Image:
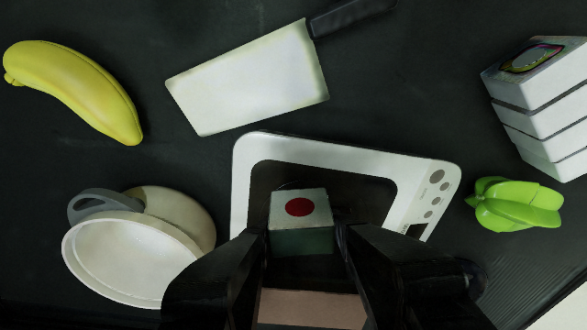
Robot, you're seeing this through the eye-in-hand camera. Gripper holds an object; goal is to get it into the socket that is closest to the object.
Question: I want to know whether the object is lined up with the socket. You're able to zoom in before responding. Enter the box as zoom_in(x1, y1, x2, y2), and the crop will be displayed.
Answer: zoom_in(210, 140, 390, 320)
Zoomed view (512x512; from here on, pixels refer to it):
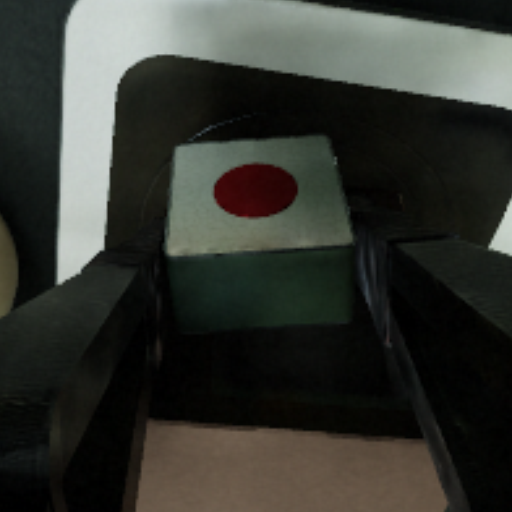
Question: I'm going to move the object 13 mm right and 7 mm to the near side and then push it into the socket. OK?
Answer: Not yet. Tilt the object's rear end 8.6° right, pivoting on its leading end. Roll it 3.0° clockwise, as seen from its rear end. Then make that move, and push it straight in.
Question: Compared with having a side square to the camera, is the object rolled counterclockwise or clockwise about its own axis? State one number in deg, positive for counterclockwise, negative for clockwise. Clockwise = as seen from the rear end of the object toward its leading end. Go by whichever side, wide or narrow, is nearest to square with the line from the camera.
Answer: 0.6
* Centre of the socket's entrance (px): (312, 313)
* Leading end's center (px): (260, 263)
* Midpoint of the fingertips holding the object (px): (256, 221)
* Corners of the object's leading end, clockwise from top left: (182, 213), (328, 203), (356, 324), (174, 336)
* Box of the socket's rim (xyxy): [222, 243, 414, 399]
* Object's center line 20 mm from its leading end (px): (255, 195)
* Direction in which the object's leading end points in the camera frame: [0.06, 0.87, 0.48]
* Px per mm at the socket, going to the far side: 3.5
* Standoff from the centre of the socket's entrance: 4 mm
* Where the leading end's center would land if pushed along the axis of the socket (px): (258, 276)
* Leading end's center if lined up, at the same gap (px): (314, 299)
